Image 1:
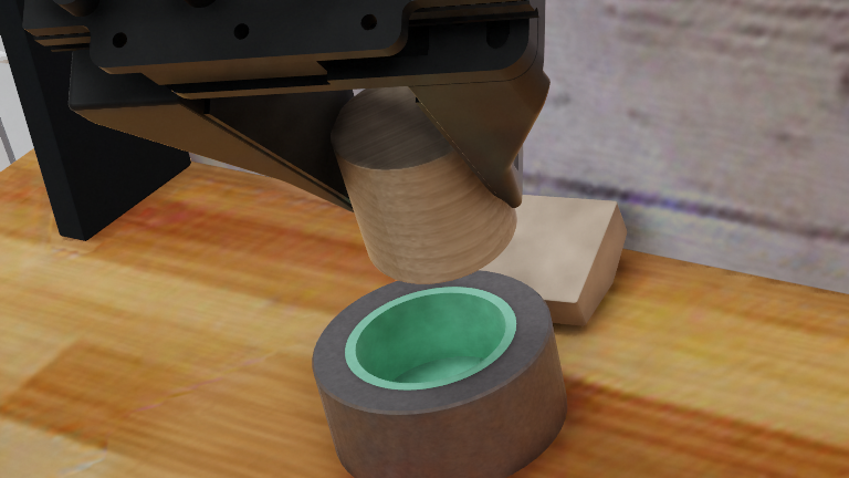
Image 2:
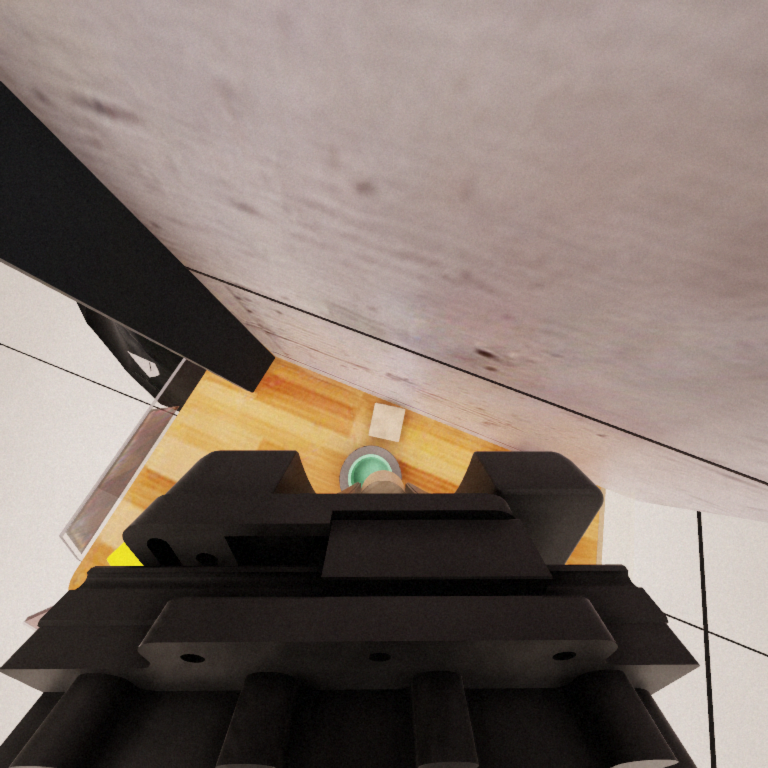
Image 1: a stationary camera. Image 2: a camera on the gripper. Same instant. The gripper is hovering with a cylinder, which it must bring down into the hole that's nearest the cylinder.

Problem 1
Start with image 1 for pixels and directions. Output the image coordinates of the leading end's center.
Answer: (442,232)
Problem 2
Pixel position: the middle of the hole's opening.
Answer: (430,336)
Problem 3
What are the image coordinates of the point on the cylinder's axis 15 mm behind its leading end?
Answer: (425,174)
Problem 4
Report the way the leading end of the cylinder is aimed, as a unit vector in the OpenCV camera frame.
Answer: [0.23, 0.74, 0.63]
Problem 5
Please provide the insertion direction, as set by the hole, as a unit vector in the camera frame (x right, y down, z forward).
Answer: [0.20, 0.84, 0.51]
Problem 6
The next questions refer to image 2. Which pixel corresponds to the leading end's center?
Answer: (383,493)
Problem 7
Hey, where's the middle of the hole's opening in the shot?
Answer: (370,477)
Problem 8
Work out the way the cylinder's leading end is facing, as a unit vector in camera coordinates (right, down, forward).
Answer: [0.00, 0.16, 0.99]
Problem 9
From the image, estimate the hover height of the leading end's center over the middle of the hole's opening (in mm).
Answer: 31
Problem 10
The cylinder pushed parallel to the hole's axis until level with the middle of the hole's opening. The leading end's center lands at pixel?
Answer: (383,487)
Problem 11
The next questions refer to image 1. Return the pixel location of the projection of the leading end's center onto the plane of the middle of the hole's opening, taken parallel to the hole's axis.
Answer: (470,357)
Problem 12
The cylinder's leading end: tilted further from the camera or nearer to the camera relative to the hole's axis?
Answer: further
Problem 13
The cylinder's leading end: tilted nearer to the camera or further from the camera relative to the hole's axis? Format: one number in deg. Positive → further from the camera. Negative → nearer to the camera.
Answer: 9
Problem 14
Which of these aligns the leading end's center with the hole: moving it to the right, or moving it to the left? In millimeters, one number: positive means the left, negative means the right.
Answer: 7
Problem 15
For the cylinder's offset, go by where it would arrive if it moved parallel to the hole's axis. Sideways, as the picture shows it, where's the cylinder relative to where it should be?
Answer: Too far right
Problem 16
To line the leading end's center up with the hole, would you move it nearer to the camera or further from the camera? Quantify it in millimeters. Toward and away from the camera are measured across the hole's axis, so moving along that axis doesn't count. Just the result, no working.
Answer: 11 mm further
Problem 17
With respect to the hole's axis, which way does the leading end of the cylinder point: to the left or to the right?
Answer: right
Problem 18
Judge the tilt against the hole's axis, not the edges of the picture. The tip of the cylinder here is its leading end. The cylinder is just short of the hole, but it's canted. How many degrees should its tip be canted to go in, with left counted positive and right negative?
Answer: +3°
